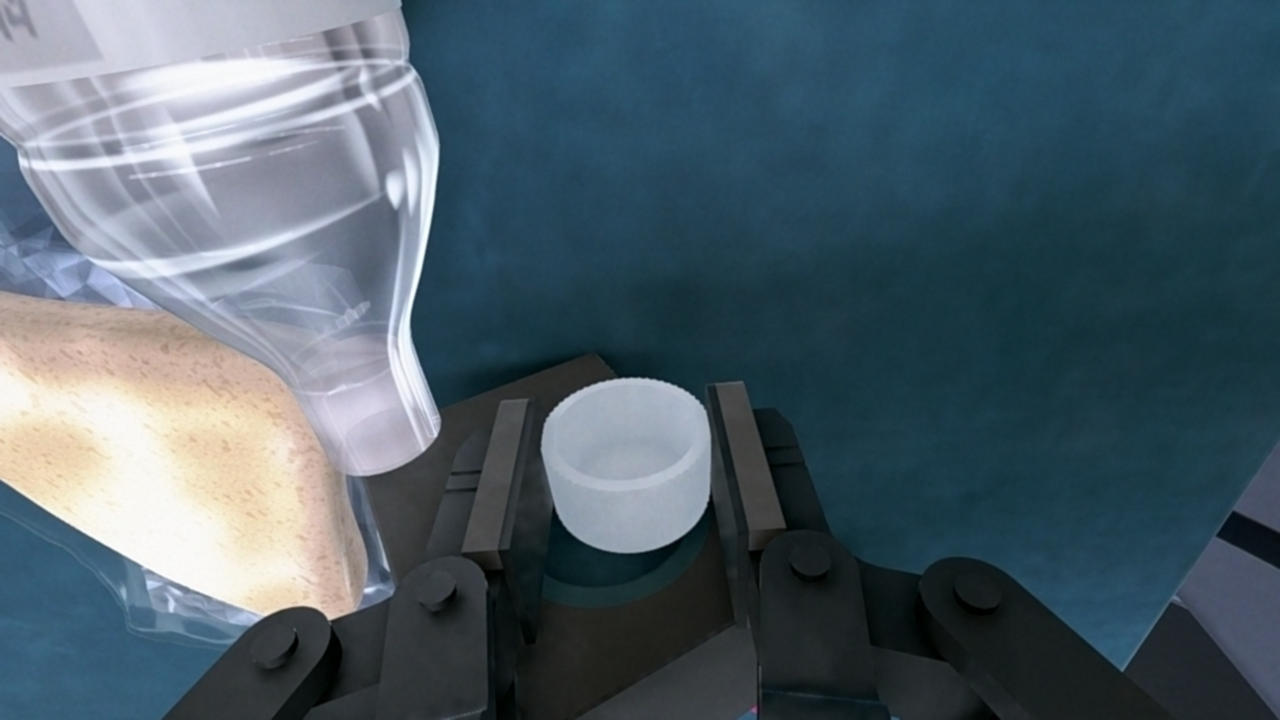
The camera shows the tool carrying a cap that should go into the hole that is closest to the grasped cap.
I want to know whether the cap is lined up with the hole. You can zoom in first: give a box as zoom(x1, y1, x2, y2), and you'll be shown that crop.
zoom(460, 370, 810, 720)
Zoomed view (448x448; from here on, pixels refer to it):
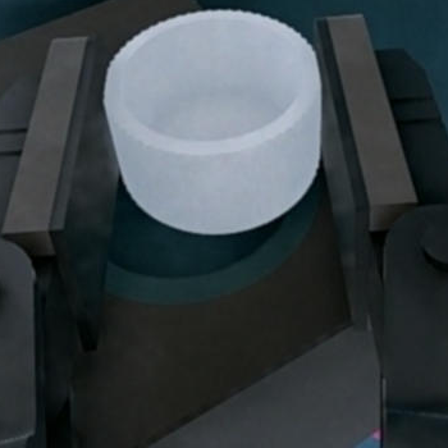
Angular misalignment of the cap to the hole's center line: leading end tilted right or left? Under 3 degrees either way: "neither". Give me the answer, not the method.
neither
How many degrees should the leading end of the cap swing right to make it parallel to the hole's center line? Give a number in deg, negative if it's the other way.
0
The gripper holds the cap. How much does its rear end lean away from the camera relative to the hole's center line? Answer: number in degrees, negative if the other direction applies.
-1
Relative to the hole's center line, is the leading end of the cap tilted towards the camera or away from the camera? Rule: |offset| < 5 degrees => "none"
none
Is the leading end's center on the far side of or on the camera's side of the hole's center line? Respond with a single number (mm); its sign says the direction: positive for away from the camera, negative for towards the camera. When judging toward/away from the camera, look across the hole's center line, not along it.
2.0
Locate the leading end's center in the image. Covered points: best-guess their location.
(220, 159)
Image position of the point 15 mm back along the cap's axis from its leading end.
(213, 87)
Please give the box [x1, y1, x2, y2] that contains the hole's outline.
[75, 110, 293, 278]
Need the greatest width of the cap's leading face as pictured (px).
196 px
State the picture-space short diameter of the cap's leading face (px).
145 px
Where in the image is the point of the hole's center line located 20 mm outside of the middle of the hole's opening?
(168, 87)
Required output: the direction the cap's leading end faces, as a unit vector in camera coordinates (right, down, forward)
[0.07, 0.82, 0.57]
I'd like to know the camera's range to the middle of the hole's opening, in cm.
13.4 cm
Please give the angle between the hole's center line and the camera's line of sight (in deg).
43 degrees
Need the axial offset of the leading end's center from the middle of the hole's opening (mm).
2.3 mm
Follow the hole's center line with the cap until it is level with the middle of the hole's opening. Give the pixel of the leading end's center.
(222, 169)
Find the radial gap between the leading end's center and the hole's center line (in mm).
6.5 mm
